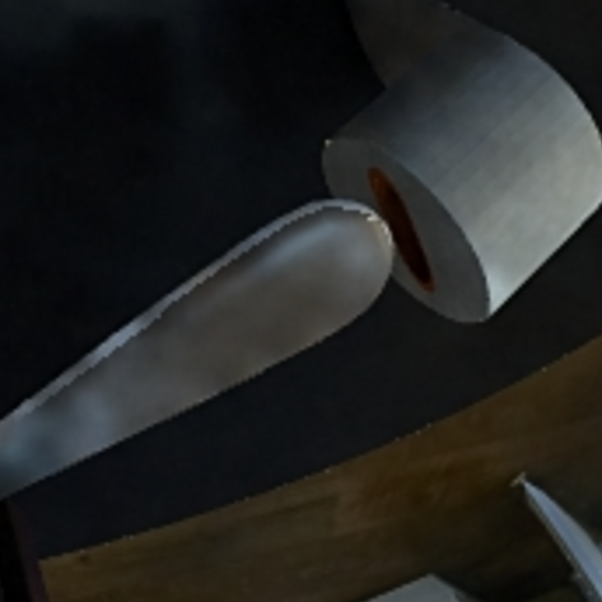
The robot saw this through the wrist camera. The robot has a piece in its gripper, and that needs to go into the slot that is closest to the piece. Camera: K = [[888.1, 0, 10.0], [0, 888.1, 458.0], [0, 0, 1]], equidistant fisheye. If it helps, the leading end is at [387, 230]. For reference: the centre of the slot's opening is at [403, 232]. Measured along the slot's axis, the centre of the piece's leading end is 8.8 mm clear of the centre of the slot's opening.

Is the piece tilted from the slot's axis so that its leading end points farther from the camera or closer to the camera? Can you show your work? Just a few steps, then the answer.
If it were straight, the piece would be seen about 68° from end-on
It's seen about 80° from end-on
Its tail end leans 80 - 68 = 12° farther from the camera, so its leading end points closer to the camera
So: Closer
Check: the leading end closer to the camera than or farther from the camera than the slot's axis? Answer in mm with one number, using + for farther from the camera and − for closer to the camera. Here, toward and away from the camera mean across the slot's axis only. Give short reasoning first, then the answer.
Leading end at [387, 230], slot at [403, 232]
Gap along the axis ≈ 8.8 mm
Pushed straight in, it lands at [430, 191]
Its miss has a component of 47.0 px closer to the camera
Scale that way ≈ 2.65 px/mm
Offset = 47.0 / 2.65 = 17.7 mm
So: -17.7
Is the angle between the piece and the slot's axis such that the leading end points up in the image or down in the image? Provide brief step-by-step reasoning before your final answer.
Leading end at [387, 230]
50 mm back along its center line: [80, 414]
If it were straight, that would be at [110, 474]
The difference has a component of 68.4 px up in the image
At about 7.4 px/mm, that's 68.4 / 7.4 = 9.2 mm
Its tail end leans asin(9.2 / 50) = 11° that way, so its leading end points down in the image
So: Down
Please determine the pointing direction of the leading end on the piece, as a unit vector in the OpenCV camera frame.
[0.81, -0.49, -0.32]
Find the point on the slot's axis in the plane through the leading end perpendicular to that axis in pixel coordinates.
[365, 267]
